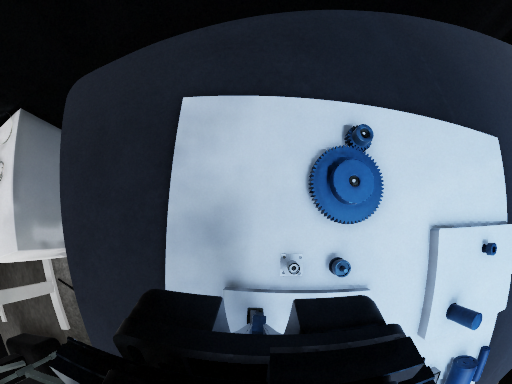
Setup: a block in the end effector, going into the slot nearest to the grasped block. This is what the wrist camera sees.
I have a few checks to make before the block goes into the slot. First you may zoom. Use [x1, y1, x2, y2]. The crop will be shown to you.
[230, 260, 330, 360]
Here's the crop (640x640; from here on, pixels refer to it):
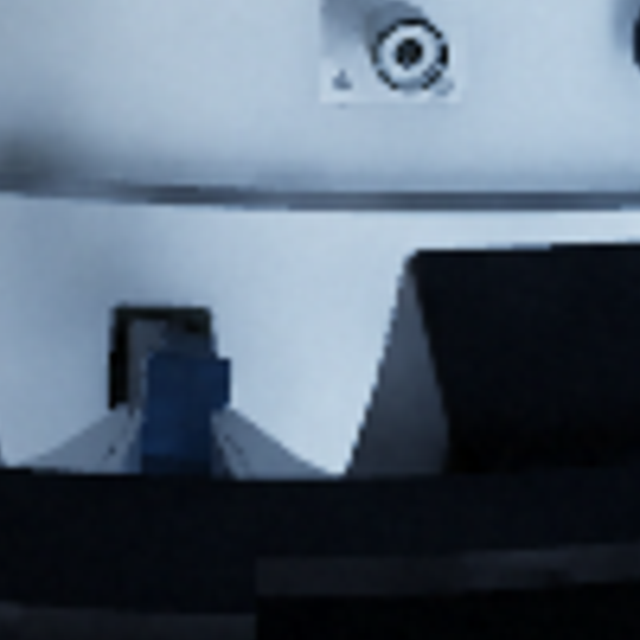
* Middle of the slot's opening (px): (158, 393)
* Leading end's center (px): (177, 399)
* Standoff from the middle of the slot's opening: 1 mm
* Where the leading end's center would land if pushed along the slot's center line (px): (177, 396)
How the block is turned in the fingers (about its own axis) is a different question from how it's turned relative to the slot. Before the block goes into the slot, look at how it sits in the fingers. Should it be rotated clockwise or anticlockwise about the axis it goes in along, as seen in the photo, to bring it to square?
It should be rotated anticlockwise.
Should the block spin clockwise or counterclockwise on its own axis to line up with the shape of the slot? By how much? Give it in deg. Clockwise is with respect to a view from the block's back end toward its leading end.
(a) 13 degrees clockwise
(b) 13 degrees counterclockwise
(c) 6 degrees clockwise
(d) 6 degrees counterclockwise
d
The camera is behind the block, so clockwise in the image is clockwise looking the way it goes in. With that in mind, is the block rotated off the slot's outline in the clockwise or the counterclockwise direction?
It's rotated off in the clockwise direction.
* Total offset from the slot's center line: 2 mm
